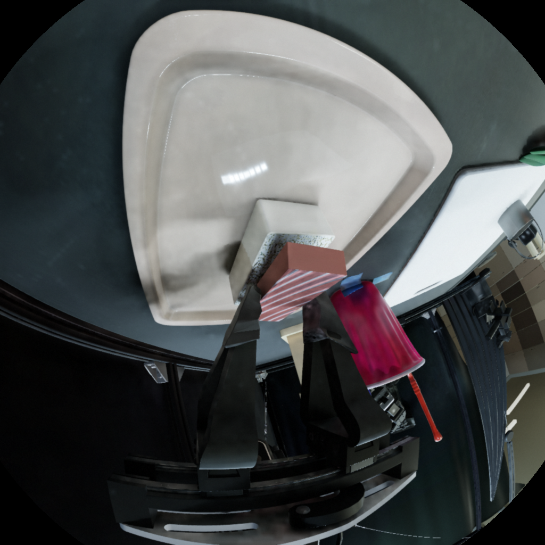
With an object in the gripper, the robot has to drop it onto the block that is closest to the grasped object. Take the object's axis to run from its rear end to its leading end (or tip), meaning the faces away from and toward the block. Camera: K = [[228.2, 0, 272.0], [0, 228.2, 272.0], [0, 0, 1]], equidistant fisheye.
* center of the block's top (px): x=277, y=277
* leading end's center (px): x=281, y=284
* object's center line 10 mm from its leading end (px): x=282, y=302
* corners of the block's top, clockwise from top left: x=270, y=233, x=338, y=237, x=281, y=302, x=232, y=307
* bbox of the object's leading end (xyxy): [243, 241, 344, 306]
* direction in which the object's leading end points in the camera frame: [-0.03, -0.91, 0.42]
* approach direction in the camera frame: [-0.26, -0.84, 0.47]
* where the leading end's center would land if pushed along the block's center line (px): x=277, y=271
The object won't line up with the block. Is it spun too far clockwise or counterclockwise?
It's spun 4° too far counterclockwise.
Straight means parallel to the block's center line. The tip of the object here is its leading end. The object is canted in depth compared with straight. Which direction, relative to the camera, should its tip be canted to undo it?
Away from the camera
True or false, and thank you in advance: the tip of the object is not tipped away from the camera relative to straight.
True
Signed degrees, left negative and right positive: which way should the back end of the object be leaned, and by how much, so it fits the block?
+13°
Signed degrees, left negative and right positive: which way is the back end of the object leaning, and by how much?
-13°
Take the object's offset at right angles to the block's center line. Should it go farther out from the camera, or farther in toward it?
Farther out from the camera, 7.7 mm.
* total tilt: 14 deg
